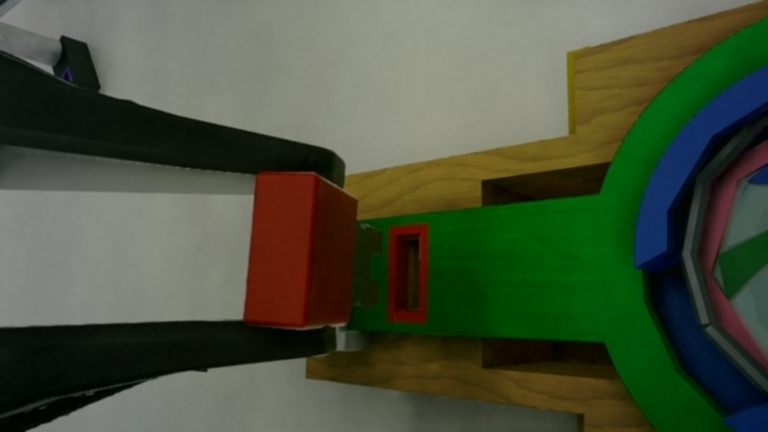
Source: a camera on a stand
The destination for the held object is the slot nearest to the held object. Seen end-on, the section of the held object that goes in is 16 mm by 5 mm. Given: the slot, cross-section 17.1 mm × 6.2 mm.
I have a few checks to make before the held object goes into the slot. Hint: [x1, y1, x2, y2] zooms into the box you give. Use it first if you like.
[130, 52, 510, 432]
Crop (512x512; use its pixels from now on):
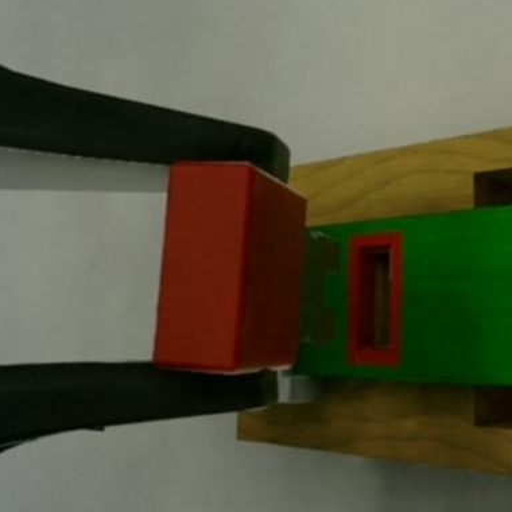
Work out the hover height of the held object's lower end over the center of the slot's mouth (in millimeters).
12.1 mm
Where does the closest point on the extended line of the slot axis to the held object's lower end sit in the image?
(327, 293)
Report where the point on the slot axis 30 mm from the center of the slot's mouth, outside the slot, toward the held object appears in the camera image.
(246, 285)
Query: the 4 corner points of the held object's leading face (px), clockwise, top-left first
(321, 248), (341, 249), (335, 337), (315, 336)
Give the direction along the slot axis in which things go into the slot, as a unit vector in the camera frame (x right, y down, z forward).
[0.66, 0.13, 0.74]
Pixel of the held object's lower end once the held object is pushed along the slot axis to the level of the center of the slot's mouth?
(375, 297)
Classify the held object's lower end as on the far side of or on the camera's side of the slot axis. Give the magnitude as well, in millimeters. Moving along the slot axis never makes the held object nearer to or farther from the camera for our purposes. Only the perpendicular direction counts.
Camera's side, 0.3 mm
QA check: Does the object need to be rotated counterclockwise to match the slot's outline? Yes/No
Yes
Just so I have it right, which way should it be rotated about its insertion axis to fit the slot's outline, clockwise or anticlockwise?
Anticlockwise
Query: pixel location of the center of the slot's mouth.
(373, 297)
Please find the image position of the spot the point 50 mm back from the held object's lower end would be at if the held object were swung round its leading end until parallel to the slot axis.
(48, 265)
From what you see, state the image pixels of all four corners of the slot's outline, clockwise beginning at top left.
(360, 249), (388, 246), (387, 348), (358, 348)
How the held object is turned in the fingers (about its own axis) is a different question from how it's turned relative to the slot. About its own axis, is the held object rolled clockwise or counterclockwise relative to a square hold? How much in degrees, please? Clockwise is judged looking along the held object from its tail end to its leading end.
Clockwise, 2 degrees
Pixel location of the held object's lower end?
(328, 292)
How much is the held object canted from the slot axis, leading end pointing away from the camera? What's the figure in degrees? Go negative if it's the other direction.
27
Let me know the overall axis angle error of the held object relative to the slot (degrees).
27 degrees
